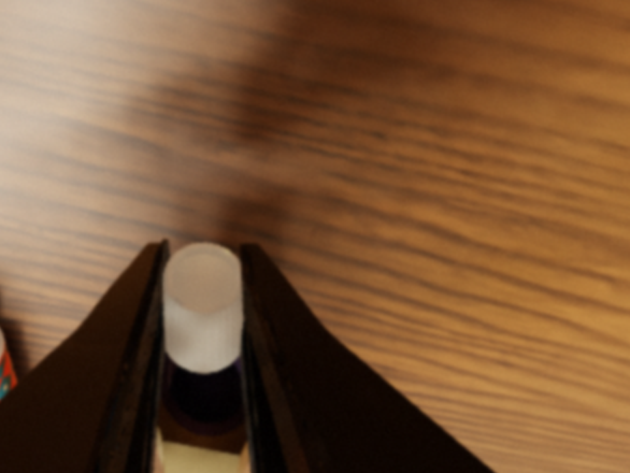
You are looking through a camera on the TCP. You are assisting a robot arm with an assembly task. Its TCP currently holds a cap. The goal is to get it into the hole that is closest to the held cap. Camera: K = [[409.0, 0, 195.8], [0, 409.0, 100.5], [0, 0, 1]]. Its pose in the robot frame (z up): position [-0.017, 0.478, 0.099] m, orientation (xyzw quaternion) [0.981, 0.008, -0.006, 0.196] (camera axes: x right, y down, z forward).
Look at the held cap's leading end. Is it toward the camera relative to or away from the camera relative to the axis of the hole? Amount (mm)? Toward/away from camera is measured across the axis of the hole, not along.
away, 2 mm

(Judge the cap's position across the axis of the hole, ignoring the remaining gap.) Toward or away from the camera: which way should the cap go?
Toward the camera

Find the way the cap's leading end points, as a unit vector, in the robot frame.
[0.01, -0.99, -0.13]

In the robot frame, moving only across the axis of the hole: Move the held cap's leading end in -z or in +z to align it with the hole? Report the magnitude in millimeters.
+z, 2 mm

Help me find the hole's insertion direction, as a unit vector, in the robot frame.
[0.00, -0.98, -0.22]

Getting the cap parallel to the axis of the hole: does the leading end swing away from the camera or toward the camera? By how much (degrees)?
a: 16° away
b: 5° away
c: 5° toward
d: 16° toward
b

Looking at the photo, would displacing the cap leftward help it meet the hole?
No

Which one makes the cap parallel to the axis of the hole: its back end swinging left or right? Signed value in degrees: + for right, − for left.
1

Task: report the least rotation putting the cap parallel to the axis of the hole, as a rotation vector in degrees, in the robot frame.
[5, 0, -1]
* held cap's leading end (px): [203, 328]
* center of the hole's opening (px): [208, 373]
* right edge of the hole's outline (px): [249, 377]
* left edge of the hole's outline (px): [168, 369]
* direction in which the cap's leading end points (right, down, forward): [0.00, 0.86, 0.50]
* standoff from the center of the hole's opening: 16 mm
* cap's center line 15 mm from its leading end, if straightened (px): [205, 289]
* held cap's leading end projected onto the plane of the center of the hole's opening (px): [201, 363]
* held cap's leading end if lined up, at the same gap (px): [210, 339]
